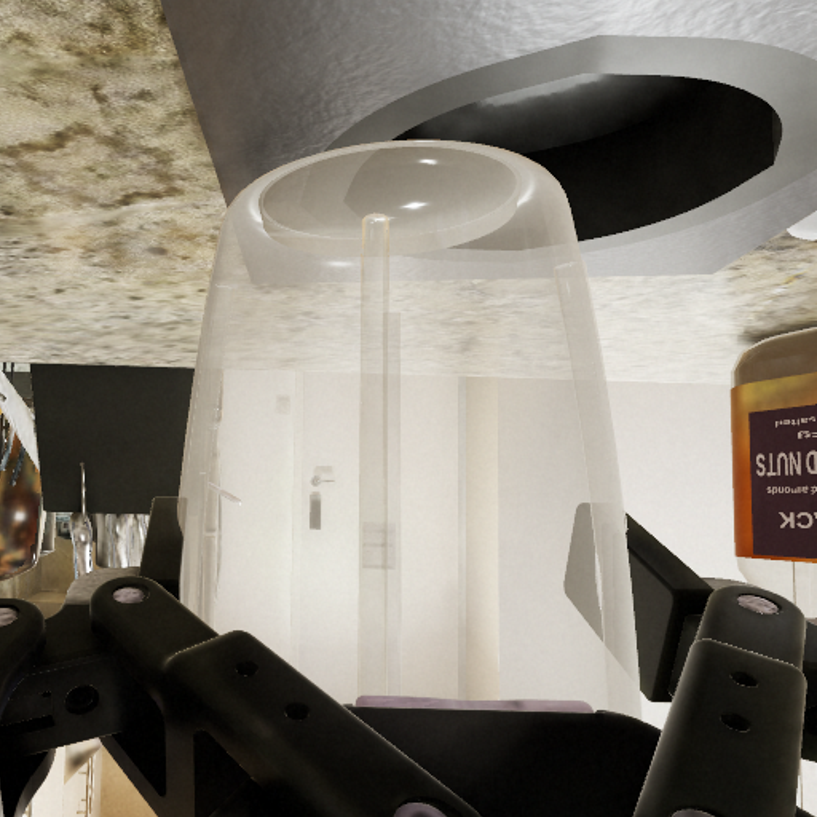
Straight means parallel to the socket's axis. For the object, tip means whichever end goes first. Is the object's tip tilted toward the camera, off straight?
Yes.
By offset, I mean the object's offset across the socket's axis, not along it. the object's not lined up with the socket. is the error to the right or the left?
to the left
